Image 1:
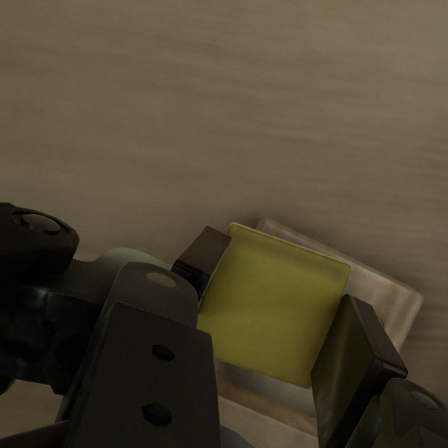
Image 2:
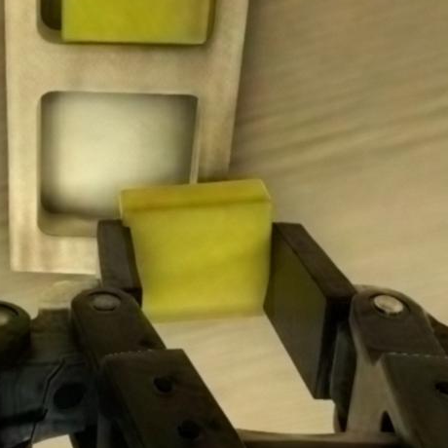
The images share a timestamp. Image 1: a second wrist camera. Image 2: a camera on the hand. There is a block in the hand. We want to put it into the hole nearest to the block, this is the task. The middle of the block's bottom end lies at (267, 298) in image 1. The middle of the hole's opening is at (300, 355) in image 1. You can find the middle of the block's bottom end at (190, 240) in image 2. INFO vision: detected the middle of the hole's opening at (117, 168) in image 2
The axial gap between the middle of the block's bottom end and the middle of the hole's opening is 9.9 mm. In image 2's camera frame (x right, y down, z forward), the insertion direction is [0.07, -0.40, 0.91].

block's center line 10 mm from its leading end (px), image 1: (270, 306)
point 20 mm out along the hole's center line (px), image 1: (311, 387)
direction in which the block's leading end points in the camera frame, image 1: [-0.11, 0.06, 0.99]
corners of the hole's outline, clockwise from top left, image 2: (36, 90), (206, 95), (192, 241), (36, 235)
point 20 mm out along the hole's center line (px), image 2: (118, 207)
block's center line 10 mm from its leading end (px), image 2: (197, 265)
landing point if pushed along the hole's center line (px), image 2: (186, 219)
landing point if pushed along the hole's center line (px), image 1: (265, 288)
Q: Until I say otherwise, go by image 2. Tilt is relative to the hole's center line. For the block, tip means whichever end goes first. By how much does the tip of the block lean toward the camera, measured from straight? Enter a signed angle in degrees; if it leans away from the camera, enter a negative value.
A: 4.2°
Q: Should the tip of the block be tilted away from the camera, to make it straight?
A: Yes
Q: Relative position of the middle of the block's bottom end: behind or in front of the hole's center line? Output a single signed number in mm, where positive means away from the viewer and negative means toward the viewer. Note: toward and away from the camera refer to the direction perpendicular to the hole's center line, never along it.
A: 16
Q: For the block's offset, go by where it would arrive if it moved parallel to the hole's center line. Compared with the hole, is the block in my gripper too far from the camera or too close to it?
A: It's too far from the camera.
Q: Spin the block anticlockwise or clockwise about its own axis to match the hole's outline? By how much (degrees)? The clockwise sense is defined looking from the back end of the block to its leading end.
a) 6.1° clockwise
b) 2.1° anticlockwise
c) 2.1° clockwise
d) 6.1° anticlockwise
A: a
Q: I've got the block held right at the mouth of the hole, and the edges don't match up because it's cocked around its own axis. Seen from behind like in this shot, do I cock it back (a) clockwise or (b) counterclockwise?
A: a
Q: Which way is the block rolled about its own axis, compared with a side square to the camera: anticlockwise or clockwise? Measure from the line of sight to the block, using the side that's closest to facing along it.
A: clockwise
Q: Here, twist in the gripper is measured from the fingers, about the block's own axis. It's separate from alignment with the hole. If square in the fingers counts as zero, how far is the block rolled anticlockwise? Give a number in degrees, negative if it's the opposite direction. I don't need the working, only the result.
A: 6.2
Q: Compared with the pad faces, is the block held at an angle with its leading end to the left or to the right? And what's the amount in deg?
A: 0.4° right
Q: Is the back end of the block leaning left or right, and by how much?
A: Right, 2.0°
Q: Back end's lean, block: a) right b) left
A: a
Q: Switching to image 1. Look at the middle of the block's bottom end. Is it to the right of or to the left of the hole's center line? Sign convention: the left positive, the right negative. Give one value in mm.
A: 4
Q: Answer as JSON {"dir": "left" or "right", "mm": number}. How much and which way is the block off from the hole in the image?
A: {"dir": "left", "mm": 4}
